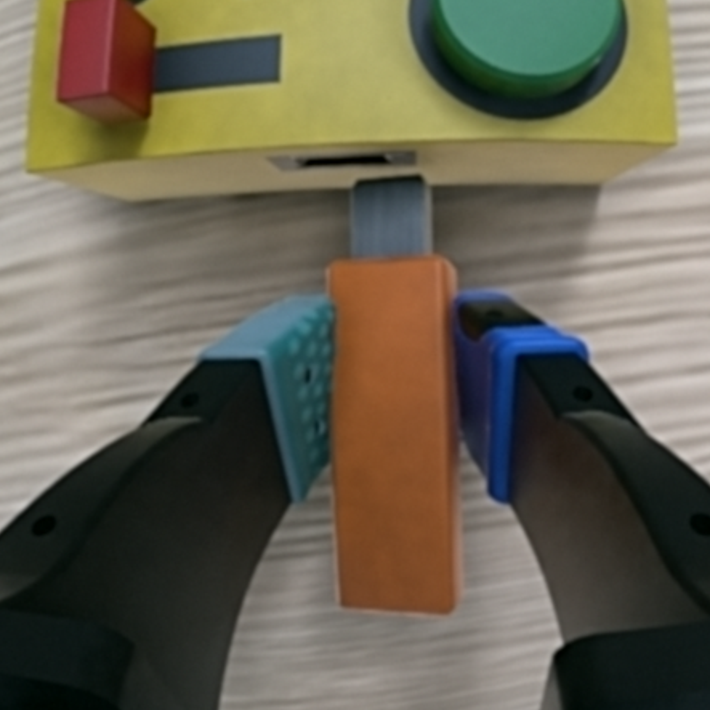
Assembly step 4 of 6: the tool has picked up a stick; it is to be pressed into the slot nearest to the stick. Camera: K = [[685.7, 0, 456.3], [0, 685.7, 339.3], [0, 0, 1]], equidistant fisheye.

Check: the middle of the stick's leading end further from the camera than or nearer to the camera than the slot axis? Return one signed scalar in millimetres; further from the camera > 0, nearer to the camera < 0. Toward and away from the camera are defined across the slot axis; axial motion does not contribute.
1.4
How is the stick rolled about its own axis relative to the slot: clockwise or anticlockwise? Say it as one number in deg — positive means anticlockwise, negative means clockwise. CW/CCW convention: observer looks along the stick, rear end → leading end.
13.7
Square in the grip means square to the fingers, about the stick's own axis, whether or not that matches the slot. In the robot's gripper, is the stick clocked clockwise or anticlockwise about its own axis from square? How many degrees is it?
12.0 degrees anticlockwise
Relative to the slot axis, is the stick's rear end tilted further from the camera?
No
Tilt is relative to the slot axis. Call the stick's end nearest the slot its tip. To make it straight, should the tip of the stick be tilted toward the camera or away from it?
The tip should be tilted 7.2° toward the camera.
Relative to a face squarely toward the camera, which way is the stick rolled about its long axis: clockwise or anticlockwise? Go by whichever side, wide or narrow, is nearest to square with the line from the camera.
Anticlockwise
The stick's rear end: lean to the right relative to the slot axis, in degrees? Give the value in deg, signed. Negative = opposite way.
-1.1
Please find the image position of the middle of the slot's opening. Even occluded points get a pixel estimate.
[344, 161]
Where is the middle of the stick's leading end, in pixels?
[391, 178]
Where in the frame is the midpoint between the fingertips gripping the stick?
[400, 321]
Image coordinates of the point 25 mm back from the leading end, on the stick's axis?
[392, 327]
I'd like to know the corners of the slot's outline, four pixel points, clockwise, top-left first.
[296, 159], [387, 155], [389, 163], [304, 167]
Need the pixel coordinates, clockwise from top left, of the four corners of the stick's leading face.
[350, 177], [423, 171], [431, 180], [361, 186]
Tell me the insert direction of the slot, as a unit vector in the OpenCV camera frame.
[-0.03, -1.00, -0.08]
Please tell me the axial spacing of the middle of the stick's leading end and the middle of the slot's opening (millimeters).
3.0
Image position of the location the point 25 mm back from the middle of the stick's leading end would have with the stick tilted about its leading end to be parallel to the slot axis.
[395, 327]
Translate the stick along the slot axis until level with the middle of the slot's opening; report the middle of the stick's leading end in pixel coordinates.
[391, 161]
